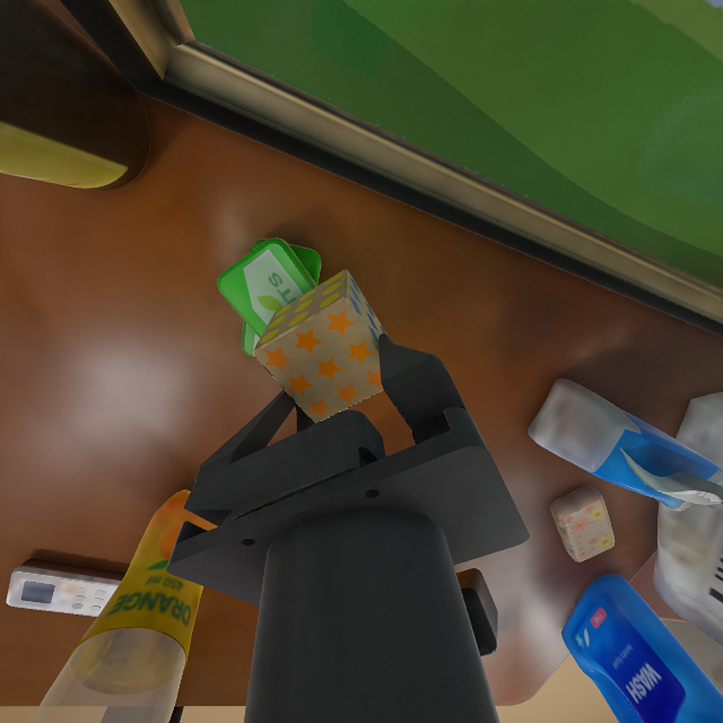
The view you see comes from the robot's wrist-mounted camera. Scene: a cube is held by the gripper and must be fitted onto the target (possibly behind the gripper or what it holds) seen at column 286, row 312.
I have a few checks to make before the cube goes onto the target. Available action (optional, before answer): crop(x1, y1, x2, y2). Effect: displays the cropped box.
crop(150, 150, 480, 480)
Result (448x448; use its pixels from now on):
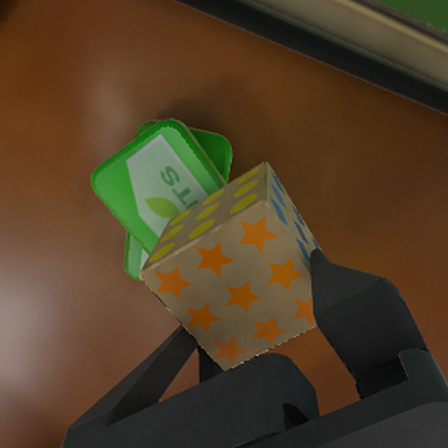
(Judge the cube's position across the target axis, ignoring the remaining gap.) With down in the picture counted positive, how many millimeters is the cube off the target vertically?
7.0 mm
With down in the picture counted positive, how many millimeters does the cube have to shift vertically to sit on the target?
-7.0 mm
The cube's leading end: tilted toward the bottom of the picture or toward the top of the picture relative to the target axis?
Up
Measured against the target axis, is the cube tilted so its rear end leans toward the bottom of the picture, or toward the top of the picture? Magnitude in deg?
8° down
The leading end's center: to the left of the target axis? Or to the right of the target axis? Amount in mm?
30.5 mm right
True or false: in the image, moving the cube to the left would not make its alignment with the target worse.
True
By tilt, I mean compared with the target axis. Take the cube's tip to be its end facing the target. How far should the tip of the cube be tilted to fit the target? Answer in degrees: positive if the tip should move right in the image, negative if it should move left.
-6°
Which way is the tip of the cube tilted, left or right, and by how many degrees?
Right, 6 degrees
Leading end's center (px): (248, 237)
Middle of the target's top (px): (184, 220)
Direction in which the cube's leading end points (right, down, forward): [-0.03, -0.50, 0.87]
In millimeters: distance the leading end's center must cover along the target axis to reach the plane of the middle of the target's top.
Hard to tell when looking along the axis: roughly 6 to 28 mm. A side view would settle it.
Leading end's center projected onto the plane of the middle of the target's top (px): (247, 232)
